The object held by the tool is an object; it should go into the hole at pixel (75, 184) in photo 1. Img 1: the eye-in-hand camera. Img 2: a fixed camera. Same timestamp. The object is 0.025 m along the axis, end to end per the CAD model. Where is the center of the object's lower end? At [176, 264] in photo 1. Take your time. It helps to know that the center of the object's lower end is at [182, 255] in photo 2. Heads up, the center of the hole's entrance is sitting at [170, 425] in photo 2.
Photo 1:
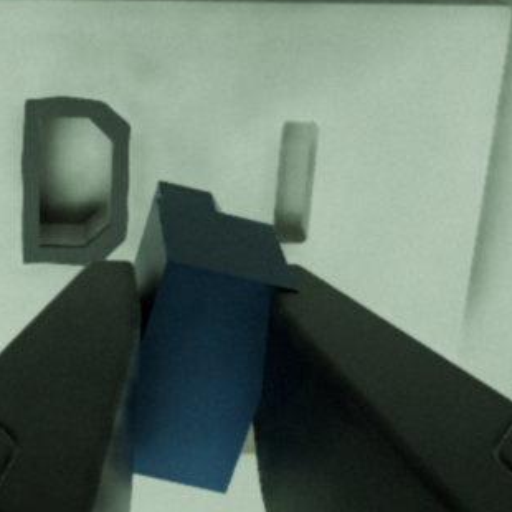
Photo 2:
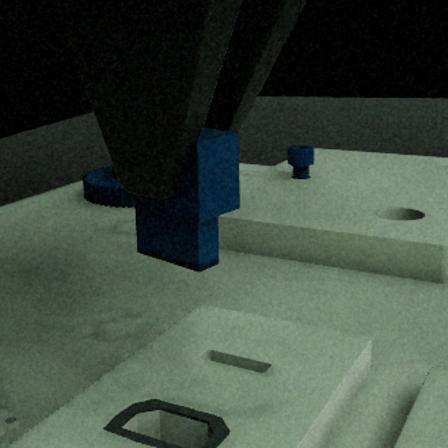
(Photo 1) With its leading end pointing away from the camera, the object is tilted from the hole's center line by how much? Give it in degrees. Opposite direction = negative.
0
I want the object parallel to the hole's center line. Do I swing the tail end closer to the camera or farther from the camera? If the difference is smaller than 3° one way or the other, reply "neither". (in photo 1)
neither
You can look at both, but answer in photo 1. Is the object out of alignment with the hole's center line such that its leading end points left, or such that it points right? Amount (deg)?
right, 1°
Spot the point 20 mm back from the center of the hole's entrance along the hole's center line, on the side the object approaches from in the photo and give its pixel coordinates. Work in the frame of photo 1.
[77, 240]
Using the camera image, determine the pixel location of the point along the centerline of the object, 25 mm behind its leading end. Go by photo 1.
[197, 379]
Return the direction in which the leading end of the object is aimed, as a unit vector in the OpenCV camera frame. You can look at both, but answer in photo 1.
[0.03, -0.39, 0.92]
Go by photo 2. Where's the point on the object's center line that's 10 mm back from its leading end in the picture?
[180, 207]
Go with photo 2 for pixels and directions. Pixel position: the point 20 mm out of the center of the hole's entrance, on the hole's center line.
[166, 332]
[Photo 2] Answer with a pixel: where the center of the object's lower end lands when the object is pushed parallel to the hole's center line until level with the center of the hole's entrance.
[187, 397]
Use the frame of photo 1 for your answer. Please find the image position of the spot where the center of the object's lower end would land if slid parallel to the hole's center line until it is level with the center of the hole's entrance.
[154, 169]
